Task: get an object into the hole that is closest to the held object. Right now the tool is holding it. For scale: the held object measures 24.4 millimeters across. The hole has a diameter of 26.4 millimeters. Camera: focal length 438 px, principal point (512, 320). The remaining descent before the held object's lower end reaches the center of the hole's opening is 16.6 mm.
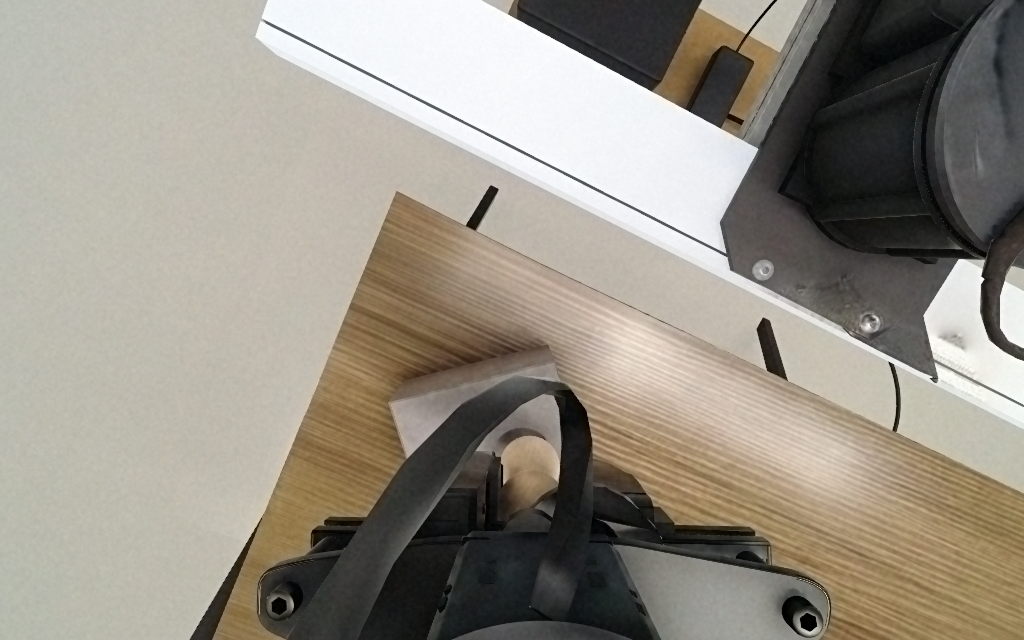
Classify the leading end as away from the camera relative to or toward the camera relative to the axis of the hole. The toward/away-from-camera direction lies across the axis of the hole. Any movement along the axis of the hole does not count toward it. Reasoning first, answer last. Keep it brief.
Leading end at (529, 466), hole at (521, 455)
Gap along the axis ≈ 16.6 mm
Pushed straight in, it lands at (527, 447)
Its miss has a component of 7.6 px toward the camera
Scale that way ≈ 2.1 px/mm
Offset = 7.6 / 2.1 = 3.6 mm
Answer: Toward
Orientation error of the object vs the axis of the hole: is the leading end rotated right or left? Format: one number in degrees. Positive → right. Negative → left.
1
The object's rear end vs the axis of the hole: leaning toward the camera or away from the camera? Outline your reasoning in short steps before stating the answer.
Leading end at (529, 466)
30 mm back along its center line: (530, 487)
If it were straight, that would be at (534, 510)
The difference has a component of 22.1 px toward the camera
At about 2.71 px/mm, that's 22.1 / 2.71 = 8.2 mm
Its rear end leans asin(8.2 / 30) = 16° that way, so its leading end points away from the camera
Answer: Toward
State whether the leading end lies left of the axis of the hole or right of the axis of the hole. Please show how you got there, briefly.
Leading end at (529, 466), hole at (521, 455)
Gap along the axis ≈ 16.6 mm
Pushed straight in, it lands at (527, 447)
Its miss has a component of 6.2 px right
Scale that way ≈ 2.26 px/mm
Offset = 6.2 / 2.26 = 2.7 mm
Answer: Right
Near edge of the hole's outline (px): (519, 427)
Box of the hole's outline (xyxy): [492, 427, 551, 483]
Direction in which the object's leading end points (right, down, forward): [0.03, 0.10, 0.99]
